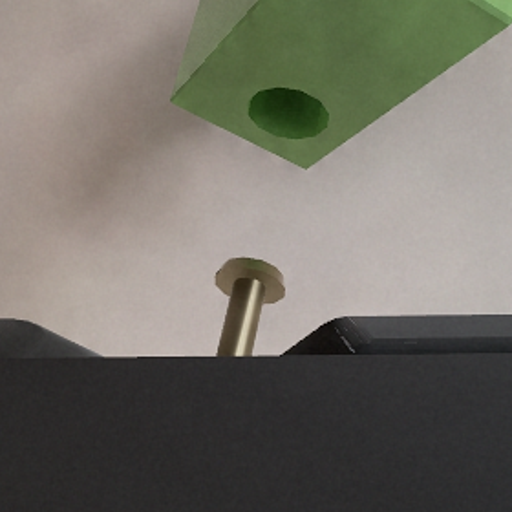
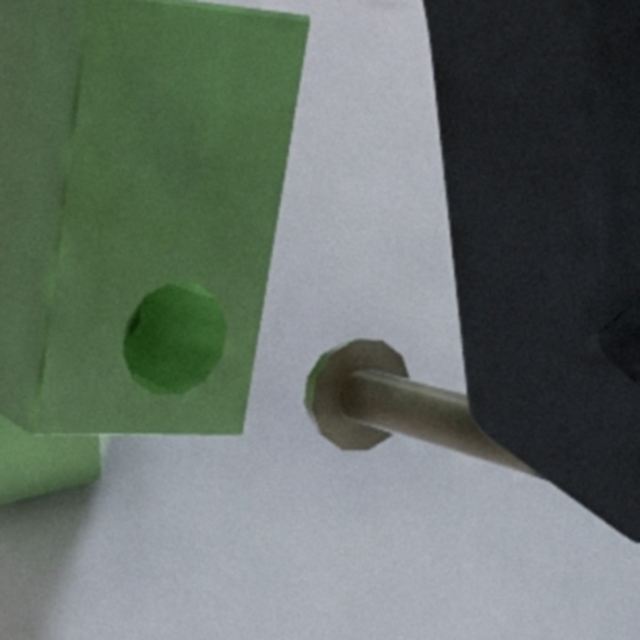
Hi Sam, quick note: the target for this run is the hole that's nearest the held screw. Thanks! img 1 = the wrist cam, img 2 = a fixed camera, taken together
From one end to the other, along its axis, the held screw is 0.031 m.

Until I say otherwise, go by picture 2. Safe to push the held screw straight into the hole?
No. Tilt the held screw's back end 3 degrees down in the image and 3 degrees away from the camera, pivoting on its leading end. Shift the held screw 1.2 mm down in the image and 1.1 mm away from the camera. Then guide it straight in.

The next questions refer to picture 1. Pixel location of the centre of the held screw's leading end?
x=253, y=268

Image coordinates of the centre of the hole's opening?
x=287, y=114

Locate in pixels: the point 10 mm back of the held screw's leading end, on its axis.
x=239, y=330

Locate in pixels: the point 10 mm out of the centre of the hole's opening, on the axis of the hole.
x=276, y=166

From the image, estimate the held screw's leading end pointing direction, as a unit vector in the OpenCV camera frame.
[0.22, -0.84, 0.50]

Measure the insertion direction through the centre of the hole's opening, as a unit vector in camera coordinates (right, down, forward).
[0.22, -0.88, 0.43]

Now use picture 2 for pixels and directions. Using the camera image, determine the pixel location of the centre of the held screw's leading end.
x=340, y=389

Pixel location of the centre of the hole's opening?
x=175, y=339

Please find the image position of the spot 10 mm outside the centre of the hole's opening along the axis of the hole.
x=226, y=359

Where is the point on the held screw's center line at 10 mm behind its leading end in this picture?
x=417, y=410

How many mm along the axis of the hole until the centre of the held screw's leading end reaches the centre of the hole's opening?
28.7 mm

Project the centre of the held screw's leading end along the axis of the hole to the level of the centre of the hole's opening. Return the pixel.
x=172, y=326

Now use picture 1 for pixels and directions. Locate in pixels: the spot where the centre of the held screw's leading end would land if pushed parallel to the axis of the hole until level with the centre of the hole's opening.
x=289, y=108
